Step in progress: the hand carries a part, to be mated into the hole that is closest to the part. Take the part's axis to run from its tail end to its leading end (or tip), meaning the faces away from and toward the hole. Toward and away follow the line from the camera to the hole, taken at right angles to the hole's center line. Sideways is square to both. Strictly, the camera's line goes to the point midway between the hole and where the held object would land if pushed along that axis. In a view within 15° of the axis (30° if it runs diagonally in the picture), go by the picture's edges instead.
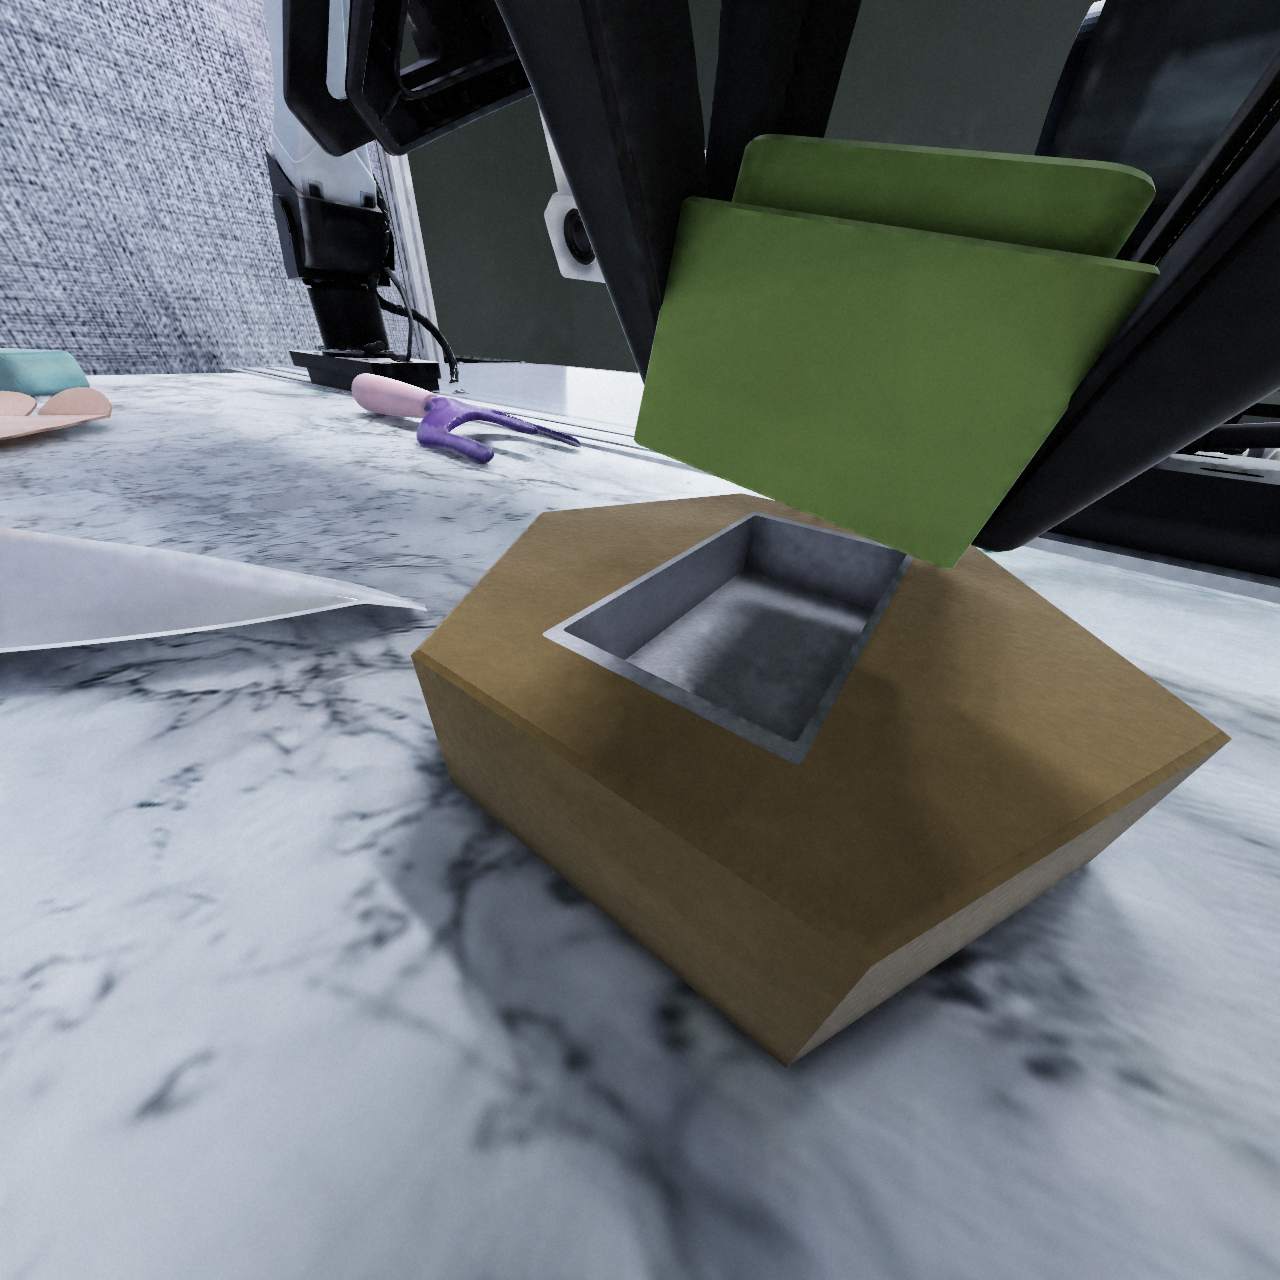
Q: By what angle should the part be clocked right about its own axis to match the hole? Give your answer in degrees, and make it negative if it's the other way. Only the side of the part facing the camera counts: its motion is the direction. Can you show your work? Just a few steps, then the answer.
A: Across its leading end, its midline runs from (745, 432) to (958, 509)
Matched to the hole, that would run from (746, 432) to (958, 509)
So it's rolled about 2° right
=> -2
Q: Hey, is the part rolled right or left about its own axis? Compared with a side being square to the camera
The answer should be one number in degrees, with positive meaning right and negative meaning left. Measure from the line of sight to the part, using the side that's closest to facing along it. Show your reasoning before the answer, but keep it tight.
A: Across its leading end, its midline runs from (745, 432) to (958, 509)
Square to the camera, that would run from (740, 433) to (957, 506)
So it's rolled about 9° left
=> -9
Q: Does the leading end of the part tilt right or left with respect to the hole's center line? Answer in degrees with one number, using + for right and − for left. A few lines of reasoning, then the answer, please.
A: Leading end at (842, 467)
20 mm back along its center line: (924, 296)
If it were straight, that would be at (893, 291)
The difference has a component of 33.3 px right
At about 9.29 px/mm, that's 33.3 / 9.29 = 3.6 mm
Its tail end leans asin(3.6 / 20) = 10° that way, so its leading end points left
=> -10
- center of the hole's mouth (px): (767, 584)
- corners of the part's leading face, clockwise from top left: (630, 442), (802, 428), (962, 482), (950, 573)
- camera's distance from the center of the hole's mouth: 7.8 cm
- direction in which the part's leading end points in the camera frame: [-0.22, 0.79, 0.57]
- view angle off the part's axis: 82 deg
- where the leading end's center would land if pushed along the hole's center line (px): (808, 587)
